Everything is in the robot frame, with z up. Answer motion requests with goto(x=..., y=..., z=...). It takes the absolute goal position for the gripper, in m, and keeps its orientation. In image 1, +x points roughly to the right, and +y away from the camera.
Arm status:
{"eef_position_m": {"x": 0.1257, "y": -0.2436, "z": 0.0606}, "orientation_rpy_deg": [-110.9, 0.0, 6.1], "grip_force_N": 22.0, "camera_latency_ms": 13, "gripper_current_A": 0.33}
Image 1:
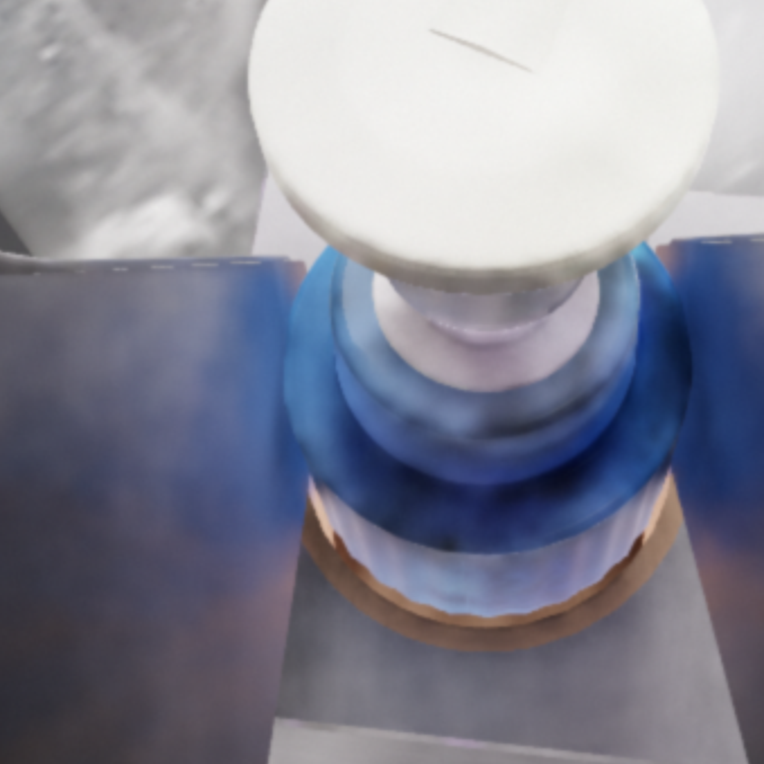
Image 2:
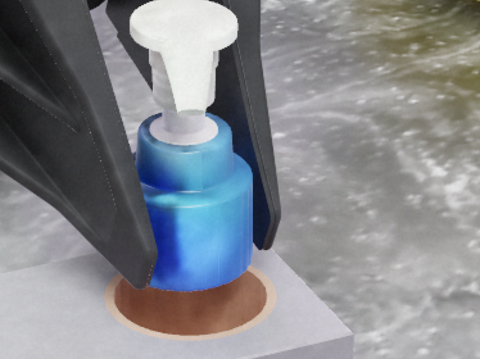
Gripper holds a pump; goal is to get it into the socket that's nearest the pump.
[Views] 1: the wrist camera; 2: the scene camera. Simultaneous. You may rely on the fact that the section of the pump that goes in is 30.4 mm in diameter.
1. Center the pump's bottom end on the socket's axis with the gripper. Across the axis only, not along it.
goto(x=0.1254, y=-0.2407, z=0.0606)
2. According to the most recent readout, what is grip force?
22.0 N
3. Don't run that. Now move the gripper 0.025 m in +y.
goto(x=0.1257, y=-0.2186, z=0.0606)
